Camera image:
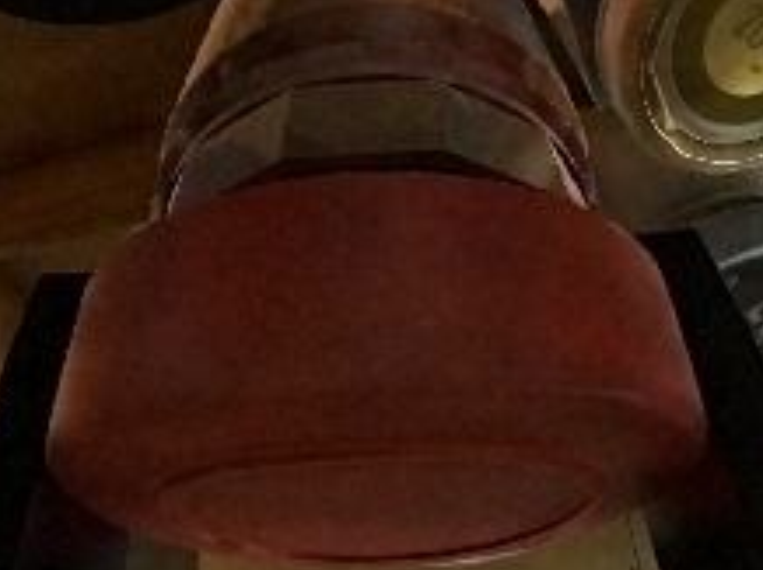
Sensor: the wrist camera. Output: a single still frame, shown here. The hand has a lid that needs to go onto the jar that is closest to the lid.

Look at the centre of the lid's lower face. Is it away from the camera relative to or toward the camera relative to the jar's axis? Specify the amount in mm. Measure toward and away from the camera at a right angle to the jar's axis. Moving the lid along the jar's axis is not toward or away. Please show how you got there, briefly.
Leading end at (376, 369), jar at (379, 341)
Gap along the axis ≈ 5.0 mm
Pushed straight on, it lands at (375, 328)
Its miss has a component of 13.1 px toward the camera
Scale that way ≈ 5.98 px/mm
Offset = 13.1 / 5.98 = 2.2 mm
So: toward, 2.2 mm

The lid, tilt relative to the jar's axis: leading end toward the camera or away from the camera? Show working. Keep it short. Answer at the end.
Leading end at (376, 369)
10 mm back along its center line: (380, 469)
If it were straight, that would be at (379, 463)
The difference has a component of 7.0 px away from the camera
At about 4.95 px/mm, that's 7.0 / 4.95 = 1.4 mm
Its rear end leans asin(1.4 / 10) = 8° that way, so its leading end points toward the camera
So: toward
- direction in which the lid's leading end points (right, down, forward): [-0.03, -0.71, 0.70]
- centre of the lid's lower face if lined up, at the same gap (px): (380, 381)
